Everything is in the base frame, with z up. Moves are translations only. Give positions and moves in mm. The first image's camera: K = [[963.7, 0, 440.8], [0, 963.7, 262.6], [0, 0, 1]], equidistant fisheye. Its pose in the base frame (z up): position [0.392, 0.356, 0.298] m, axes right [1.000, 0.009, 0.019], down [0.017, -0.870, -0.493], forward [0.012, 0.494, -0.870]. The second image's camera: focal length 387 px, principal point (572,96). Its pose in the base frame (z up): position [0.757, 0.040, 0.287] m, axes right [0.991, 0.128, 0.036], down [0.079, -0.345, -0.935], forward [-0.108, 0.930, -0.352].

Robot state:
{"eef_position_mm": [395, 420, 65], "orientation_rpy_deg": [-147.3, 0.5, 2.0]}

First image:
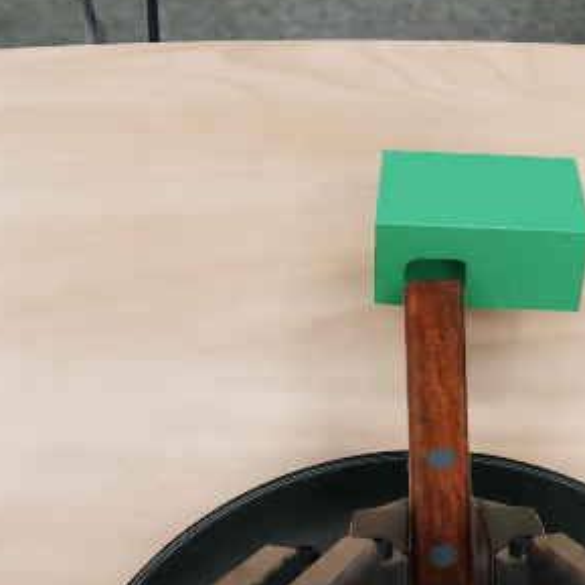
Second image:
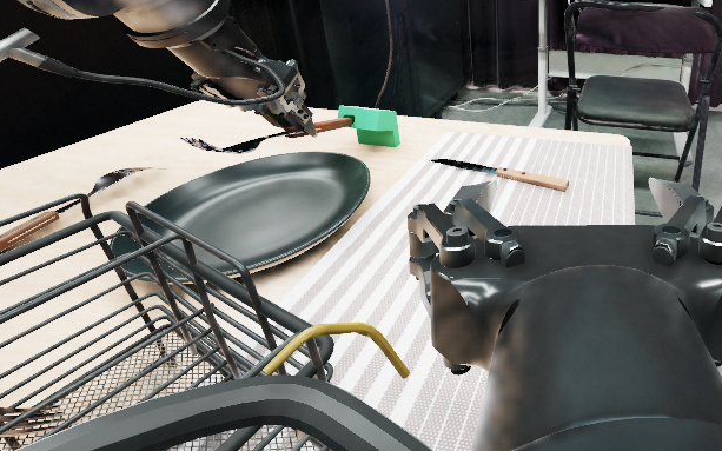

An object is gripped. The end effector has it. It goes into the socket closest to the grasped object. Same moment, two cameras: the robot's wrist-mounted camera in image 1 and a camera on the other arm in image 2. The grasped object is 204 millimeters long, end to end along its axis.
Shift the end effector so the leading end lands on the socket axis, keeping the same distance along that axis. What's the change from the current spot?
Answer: [0, 1, 3]
